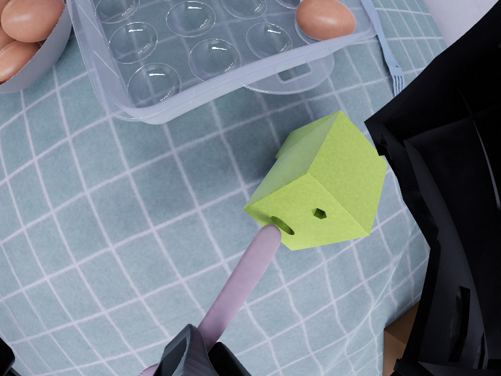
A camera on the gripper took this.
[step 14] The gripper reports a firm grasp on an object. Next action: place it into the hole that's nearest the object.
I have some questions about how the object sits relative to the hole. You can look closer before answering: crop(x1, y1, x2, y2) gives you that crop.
crop(200, 160, 340, 300)
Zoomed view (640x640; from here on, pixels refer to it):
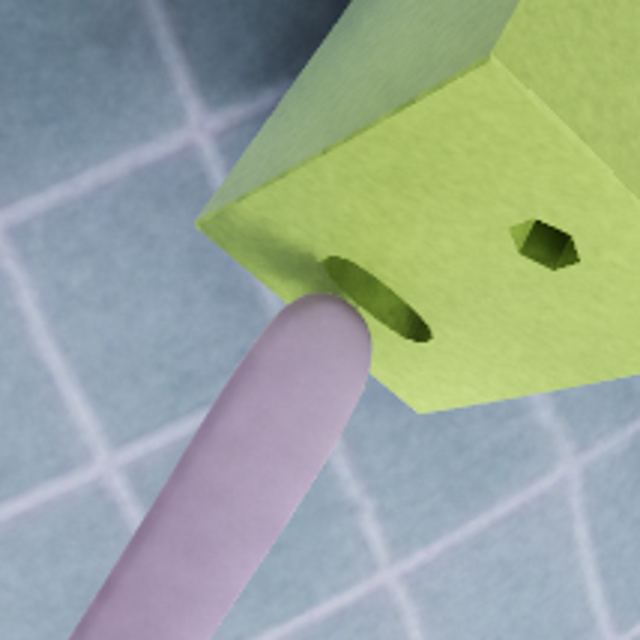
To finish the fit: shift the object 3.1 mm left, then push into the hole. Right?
No. That move goes the wrong way. Move the object 3.1 mm right. Then slide it straight in.
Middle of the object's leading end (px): (348, 304)
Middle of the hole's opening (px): (378, 300)
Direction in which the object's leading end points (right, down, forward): [0.52, -0.69, 0.50]
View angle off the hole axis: 62 deg
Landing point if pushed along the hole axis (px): (357, 289)
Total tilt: 1 deg
